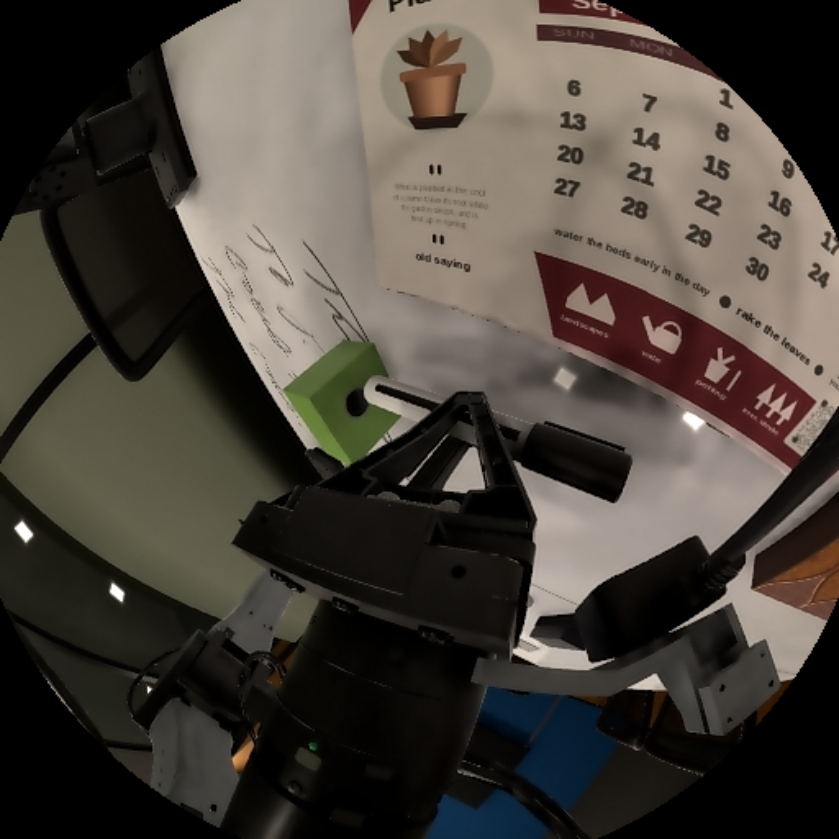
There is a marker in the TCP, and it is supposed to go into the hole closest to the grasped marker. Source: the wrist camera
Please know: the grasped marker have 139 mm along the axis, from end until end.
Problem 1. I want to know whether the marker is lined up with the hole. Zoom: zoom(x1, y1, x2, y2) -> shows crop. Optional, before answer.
zoom(310, 310, 480, 480)
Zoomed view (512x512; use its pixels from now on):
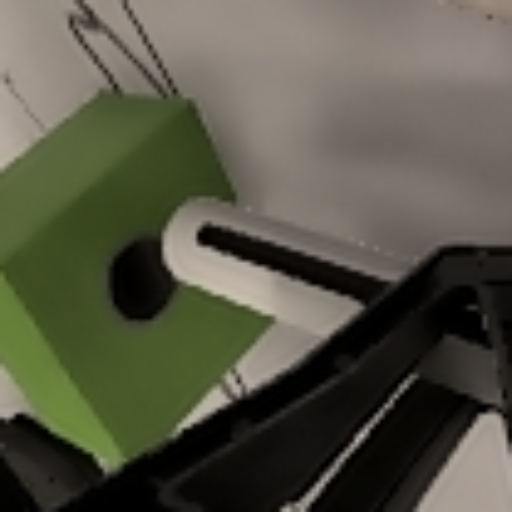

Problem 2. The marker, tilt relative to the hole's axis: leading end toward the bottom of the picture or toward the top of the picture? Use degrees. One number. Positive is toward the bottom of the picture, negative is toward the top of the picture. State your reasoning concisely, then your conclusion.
Leading end at (192, 238)
50 mm back along its center line: (395, 309)
If it were straight, that would be at (398, 285)
The difference has a component of 24.1 px toward the bottom of the picture
At about 6.24 px/mm, that's 24.1 / 6.24 = 3.9 mm
Its back end leans asin(3.9 / 50) = 4° that way, so its leading end points toward the top of the picture
Answer: -4

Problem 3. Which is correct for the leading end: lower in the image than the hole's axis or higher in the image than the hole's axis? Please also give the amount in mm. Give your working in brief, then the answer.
Leading end at (192, 238), hole at (143, 279)
Gap along the axis ≈ 11.5 mm
Pushed straight in, it lands at (156, 229)
Its miss has a component of 50.9 px toward the top of the picture
Scale that way ≈ 4.93 px/mm
Offset = 50.9 / 4.93 = 10.3 mm
Answer: 10.3 mm higher

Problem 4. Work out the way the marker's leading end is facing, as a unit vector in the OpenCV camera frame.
[-0.74, -0.29, 0.60]
